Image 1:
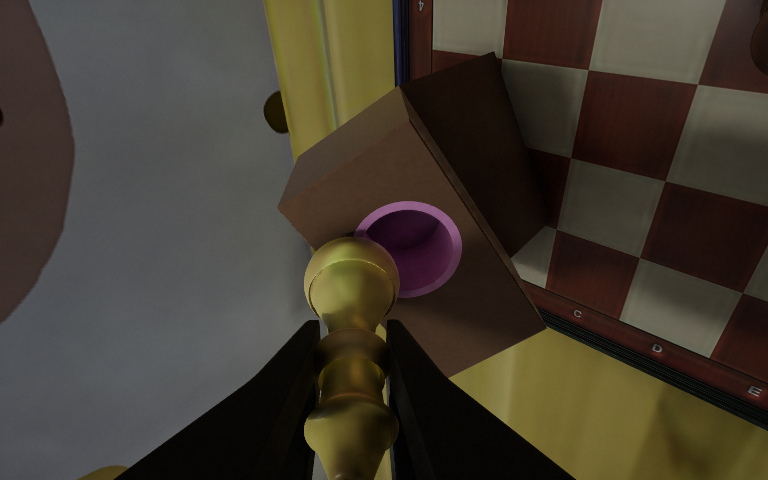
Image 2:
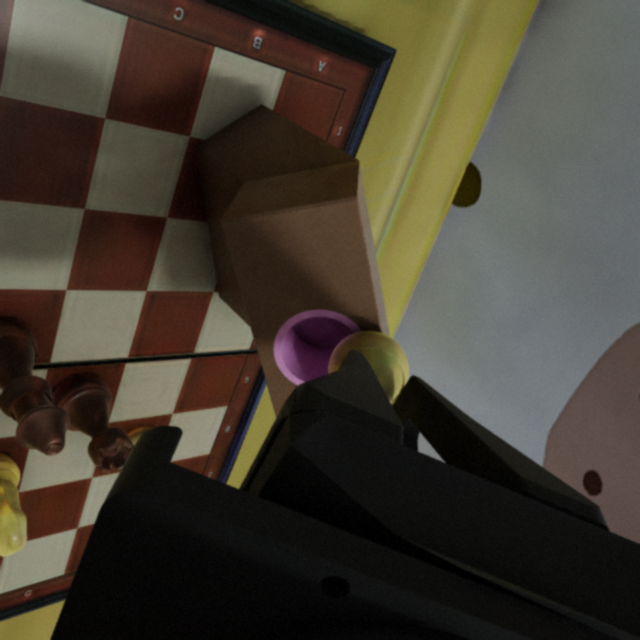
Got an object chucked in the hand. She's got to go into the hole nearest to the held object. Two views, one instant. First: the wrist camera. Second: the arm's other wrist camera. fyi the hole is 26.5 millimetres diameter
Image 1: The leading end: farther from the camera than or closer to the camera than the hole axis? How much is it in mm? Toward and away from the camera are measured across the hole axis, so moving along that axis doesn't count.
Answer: 4.2 mm farther
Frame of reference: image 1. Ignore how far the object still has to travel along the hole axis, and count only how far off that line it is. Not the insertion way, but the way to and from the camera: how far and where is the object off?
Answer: 4.2 mm too far from the camera
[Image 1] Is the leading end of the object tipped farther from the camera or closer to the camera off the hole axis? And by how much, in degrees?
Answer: 1° closer
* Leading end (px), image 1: (352, 273)
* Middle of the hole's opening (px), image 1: (406, 252)
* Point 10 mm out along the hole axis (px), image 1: (409, 271)
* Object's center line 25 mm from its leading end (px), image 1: (352, 333)
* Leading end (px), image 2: (368, 363)
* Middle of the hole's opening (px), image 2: (320, 352)
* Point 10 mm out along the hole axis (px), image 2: (318, 368)
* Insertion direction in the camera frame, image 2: [0.07, -0.46, 0.88]
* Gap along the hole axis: 3.4 mm
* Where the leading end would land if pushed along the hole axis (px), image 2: (368, 358)
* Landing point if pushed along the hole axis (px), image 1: (352, 267)
